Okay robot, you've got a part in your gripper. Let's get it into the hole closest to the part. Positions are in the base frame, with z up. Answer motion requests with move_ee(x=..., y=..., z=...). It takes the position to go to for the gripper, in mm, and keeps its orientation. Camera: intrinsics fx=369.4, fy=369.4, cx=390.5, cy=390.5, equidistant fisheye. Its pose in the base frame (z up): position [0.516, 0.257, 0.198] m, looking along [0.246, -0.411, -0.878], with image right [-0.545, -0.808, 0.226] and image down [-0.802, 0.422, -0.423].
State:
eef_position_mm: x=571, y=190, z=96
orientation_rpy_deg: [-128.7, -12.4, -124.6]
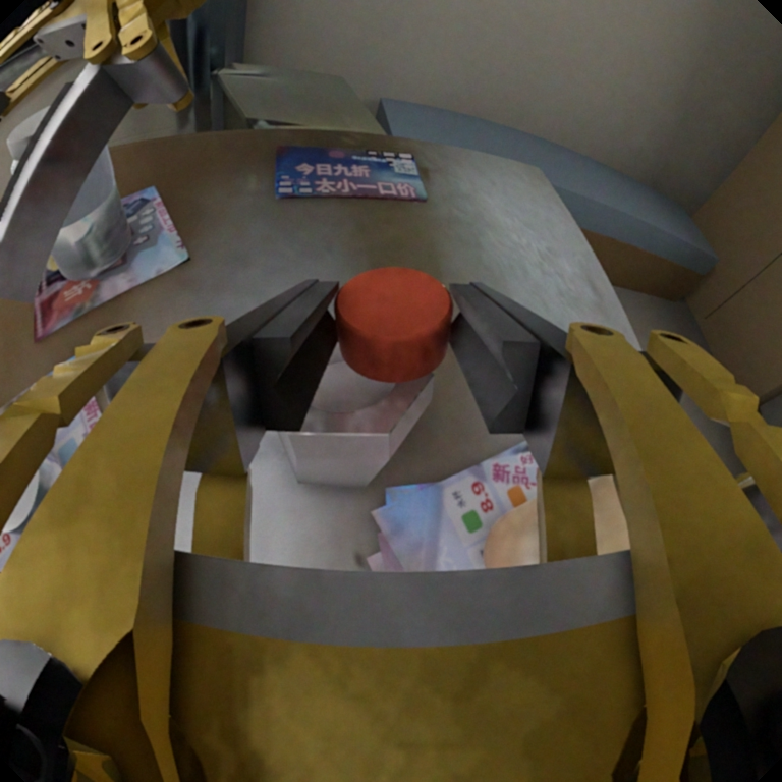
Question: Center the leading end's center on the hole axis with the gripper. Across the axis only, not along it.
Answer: move_ee(x=585, y=203, z=90)
